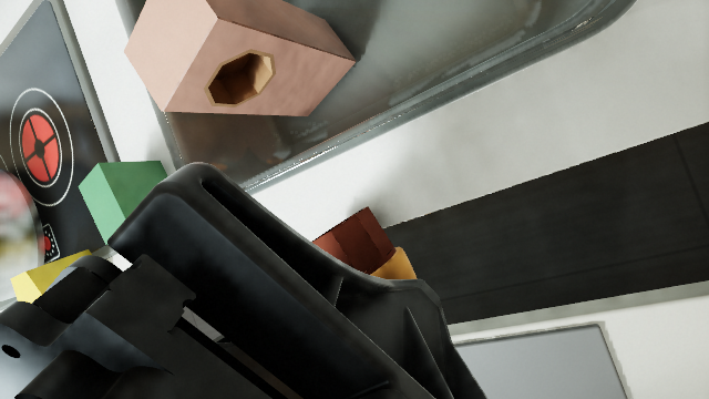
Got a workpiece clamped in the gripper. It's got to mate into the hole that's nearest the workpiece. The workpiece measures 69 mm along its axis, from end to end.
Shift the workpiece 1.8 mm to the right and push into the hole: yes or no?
No. Tilt the workpiece's tail end 7.8° toward the viewer, pivoting on its leading end. Then make that move, and guide it straight in.
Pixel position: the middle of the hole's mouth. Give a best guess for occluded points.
[242, 80]
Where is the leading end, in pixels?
[336, 224]
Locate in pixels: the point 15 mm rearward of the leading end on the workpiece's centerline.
[355, 253]
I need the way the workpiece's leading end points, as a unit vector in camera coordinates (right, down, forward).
[-0.56, -0.83, 0.02]
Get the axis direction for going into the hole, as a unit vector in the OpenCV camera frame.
[-0.57, -0.81, 0.15]
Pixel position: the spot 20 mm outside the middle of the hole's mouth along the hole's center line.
[264, 113]
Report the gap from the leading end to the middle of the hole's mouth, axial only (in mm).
81.5
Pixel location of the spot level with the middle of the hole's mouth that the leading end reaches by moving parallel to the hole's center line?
[239, 82]
